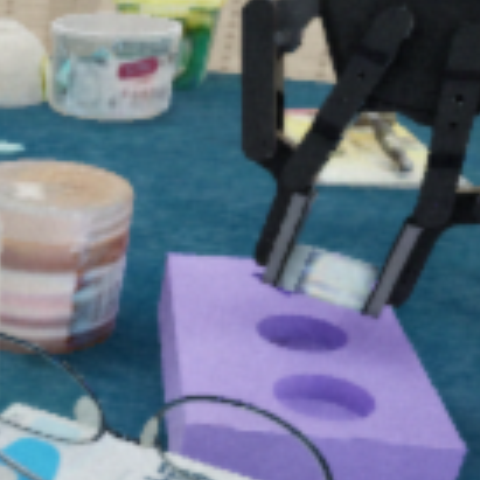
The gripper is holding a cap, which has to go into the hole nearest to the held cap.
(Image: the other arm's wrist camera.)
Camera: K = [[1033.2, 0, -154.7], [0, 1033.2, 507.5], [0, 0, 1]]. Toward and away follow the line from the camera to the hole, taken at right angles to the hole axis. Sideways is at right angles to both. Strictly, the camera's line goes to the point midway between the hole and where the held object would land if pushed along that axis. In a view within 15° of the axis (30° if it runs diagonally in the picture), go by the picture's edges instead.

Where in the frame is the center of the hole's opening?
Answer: [301, 332]
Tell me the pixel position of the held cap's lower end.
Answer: [318, 299]
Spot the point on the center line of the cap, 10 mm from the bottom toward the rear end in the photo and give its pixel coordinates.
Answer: [329, 275]
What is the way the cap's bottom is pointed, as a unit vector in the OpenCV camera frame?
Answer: [-0.28, 0.91, 0.31]
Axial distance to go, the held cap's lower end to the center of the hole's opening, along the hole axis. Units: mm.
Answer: 14 mm
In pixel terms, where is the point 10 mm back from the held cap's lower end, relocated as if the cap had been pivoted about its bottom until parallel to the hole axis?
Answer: [324, 276]
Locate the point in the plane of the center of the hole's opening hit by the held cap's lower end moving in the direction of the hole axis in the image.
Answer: [310, 331]
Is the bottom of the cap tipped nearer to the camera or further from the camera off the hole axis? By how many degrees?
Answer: 21° nearer
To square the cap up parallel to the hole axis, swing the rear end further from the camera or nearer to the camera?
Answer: Nearer
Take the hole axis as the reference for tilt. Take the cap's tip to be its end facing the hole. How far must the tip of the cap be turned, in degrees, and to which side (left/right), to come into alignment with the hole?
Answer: 9 degrees, right
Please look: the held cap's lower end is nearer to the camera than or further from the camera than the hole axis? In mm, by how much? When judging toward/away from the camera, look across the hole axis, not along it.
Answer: Can't tell exactly from this view: somewhere between 4 mm nearer and 11 mm further. A closer look or another angle would help.
